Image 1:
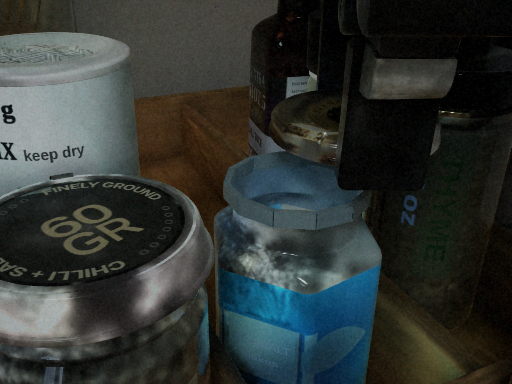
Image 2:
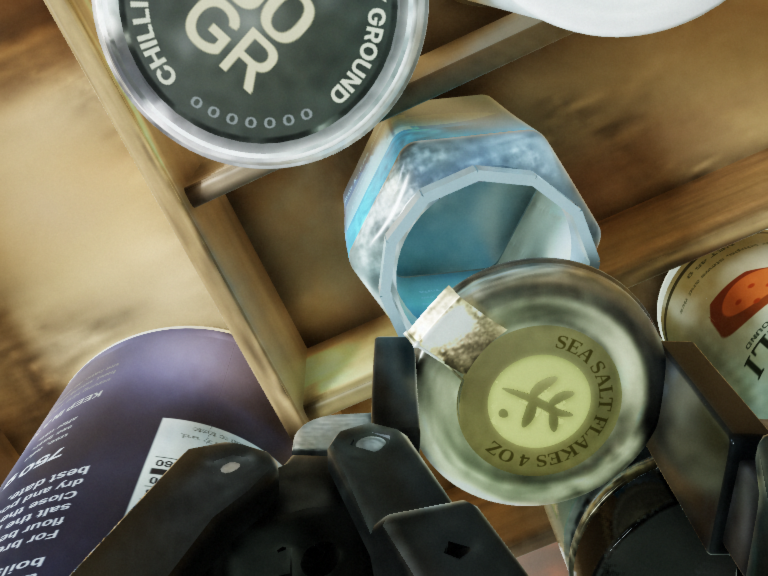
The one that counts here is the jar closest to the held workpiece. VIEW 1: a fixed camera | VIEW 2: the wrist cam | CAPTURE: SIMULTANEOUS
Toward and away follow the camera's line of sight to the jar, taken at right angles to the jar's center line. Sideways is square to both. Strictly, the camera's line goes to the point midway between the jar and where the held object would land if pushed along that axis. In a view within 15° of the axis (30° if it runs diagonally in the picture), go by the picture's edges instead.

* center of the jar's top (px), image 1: (297,178)
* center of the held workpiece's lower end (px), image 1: (352,133)
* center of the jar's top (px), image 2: (490,279)
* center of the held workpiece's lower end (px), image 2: (531,380)
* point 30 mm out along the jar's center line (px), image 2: (520,341)
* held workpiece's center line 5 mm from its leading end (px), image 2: (537,393)
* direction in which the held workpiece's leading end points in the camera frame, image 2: [-0.04, -0.34, 0.94]
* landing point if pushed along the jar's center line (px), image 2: (519,355)
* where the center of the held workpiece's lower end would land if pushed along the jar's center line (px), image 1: (349,169)

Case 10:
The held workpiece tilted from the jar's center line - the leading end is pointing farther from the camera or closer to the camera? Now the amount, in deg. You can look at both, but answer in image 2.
1° farther

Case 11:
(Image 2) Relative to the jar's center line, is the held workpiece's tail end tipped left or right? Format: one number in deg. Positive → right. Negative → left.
-1

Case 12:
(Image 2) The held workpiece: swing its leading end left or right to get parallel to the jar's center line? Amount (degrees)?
1° left

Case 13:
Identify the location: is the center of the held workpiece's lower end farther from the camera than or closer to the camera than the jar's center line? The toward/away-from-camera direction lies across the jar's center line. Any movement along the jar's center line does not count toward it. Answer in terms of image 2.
farther

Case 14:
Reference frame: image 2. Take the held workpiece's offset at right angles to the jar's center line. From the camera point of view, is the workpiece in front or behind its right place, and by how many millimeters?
Behind, 17.5 mm

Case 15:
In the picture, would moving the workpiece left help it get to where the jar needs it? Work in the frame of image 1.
Yes
